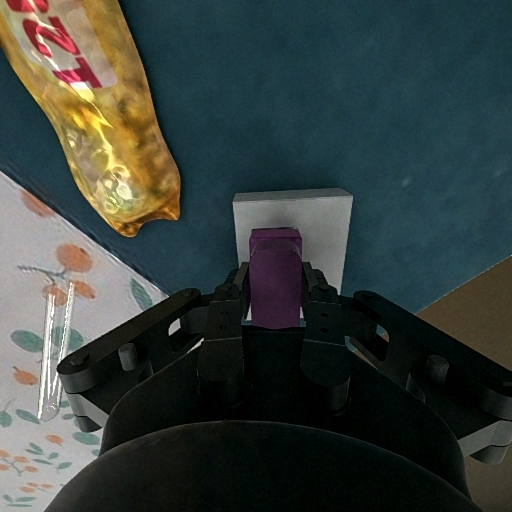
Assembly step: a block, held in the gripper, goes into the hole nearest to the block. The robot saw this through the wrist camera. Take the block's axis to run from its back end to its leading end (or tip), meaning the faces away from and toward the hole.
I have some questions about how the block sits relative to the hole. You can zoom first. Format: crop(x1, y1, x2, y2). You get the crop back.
crop(190, 180, 350, 340)
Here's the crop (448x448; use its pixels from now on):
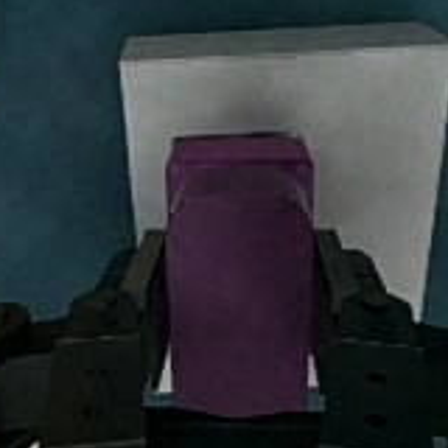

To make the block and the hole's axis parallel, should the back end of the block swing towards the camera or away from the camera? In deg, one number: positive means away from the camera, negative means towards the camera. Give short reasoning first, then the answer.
If it were straight, the block would be seen about 31° from end-on
It's seen about 24° from end-on
Its back end leans 31 - 24 = 7° towards the camera, so its leading end points away from the camera
=> 7

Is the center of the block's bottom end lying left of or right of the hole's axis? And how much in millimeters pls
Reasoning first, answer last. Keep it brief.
Leading end at [239, 260], hole at [239, 249]
Gap along the axis ≈ 5.2 mm
Pushed straight in, it lands at [238, 249]
Its miss has a component of 0.7 px left
Scale that way ≈ 3.86 px/mm
Offset = 0.7 / 3.86 = 0.2 mm
=> Left, 0.2 mm
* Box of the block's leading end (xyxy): [173, 137, 306, 368]
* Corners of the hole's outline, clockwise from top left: [169, 137], [304, 130], [298, 345], [183, 350]
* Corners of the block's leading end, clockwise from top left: [173, 138], [306, 137], [299, 368], [182, 366]
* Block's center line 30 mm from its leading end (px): [239, 317]
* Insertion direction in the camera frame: [0.00, -0.45, 0.89]
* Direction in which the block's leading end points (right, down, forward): [0.08, -0.33, 0.94]
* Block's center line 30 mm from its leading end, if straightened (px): [250, 333]
